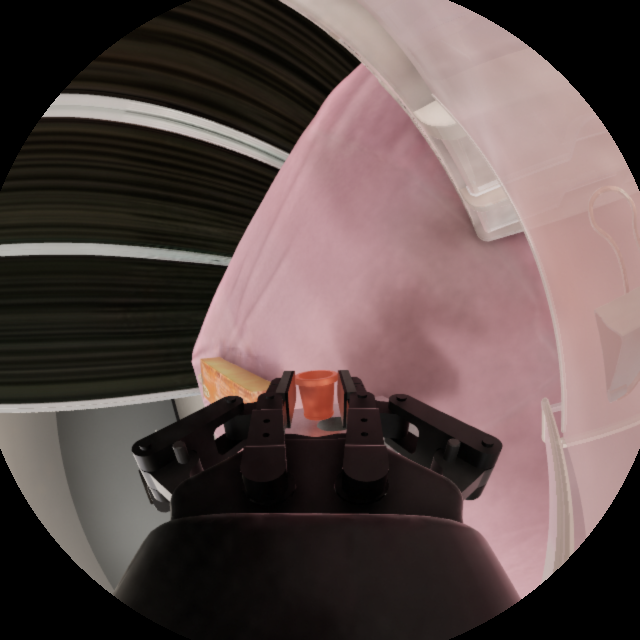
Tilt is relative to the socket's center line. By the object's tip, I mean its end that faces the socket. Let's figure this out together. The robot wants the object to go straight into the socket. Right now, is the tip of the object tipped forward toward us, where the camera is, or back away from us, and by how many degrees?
Back away from us, 3.4 degrees.
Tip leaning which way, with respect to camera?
Away from the camera.
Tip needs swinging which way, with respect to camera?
Toward the camera.
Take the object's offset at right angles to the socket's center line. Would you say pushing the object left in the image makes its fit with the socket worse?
Yes
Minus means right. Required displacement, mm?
-11.6 mm
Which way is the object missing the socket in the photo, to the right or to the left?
It's missing it to the left.
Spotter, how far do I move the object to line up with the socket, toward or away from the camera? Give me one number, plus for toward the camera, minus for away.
+4.5 mm
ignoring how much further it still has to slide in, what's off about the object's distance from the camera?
it's too far
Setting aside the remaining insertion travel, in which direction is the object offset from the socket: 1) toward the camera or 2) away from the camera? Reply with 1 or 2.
2
